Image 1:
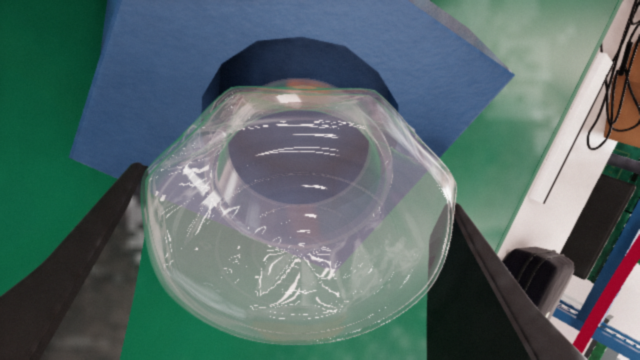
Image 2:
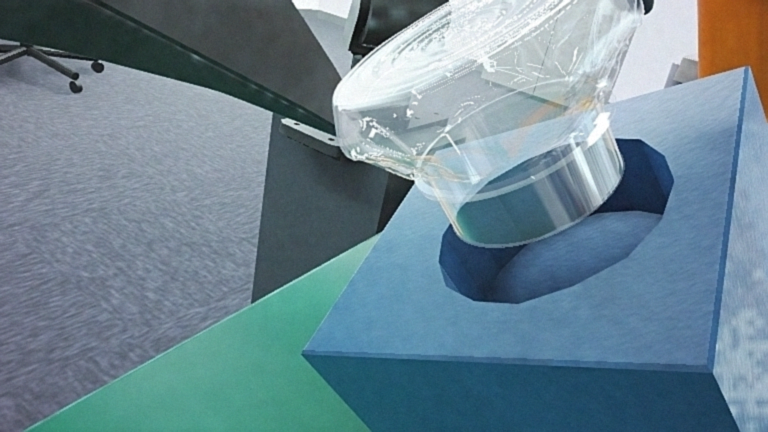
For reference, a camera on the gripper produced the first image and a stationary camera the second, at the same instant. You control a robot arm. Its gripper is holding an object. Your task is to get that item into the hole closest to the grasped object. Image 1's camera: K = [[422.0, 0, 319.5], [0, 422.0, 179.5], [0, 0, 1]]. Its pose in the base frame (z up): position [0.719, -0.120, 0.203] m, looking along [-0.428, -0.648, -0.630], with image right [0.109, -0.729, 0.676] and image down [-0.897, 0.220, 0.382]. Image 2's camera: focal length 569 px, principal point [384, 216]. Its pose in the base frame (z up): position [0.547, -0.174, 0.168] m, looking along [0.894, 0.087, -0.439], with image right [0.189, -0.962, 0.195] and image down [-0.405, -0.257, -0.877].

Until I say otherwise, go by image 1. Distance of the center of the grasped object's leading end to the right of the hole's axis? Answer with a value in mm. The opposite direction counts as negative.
0.2

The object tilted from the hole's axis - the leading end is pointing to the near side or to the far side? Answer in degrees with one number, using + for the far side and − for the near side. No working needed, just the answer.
1

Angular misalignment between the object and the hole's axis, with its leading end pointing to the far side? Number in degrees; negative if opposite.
1

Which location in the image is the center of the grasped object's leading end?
[299, 149]

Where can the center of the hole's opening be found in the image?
[299, 136]

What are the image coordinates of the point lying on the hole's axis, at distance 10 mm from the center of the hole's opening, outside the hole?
[297, 154]

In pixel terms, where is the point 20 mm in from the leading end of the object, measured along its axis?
[300, 190]

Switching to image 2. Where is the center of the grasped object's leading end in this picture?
[532, 189]

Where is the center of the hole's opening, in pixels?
[544, 212]

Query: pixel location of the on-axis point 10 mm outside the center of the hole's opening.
[526, 180]

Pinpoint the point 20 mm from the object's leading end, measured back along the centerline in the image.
[499, 117]

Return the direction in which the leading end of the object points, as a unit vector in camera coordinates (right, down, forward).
[0.48, 0.77, 0.42]

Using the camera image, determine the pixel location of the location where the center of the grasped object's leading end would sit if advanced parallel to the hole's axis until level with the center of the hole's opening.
[544, 211]

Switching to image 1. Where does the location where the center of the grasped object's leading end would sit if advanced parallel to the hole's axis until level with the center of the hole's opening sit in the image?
[300, 136]
